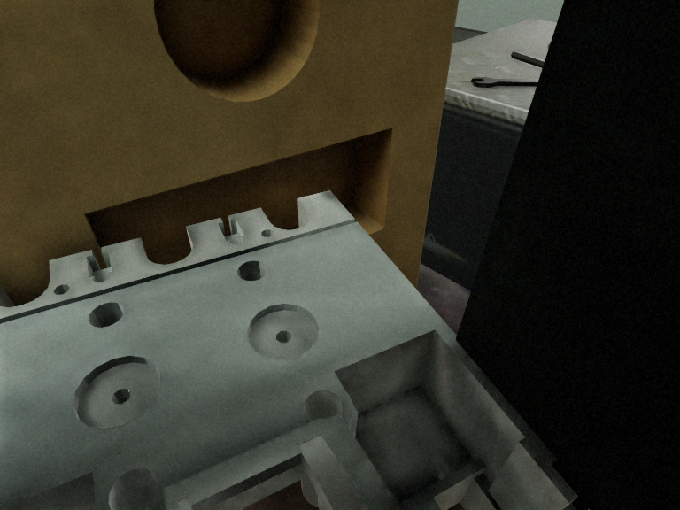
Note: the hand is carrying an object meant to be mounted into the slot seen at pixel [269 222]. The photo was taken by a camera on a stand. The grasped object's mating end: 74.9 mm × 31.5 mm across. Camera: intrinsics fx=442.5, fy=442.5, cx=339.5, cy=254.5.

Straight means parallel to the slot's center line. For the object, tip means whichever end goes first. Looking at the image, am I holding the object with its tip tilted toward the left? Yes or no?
No

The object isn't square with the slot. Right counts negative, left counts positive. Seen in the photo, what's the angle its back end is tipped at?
7°

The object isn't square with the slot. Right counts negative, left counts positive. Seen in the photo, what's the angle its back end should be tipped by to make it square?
-7°

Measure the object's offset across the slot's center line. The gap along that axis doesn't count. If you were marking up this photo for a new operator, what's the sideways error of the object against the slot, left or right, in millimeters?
Left, 25.8 mm
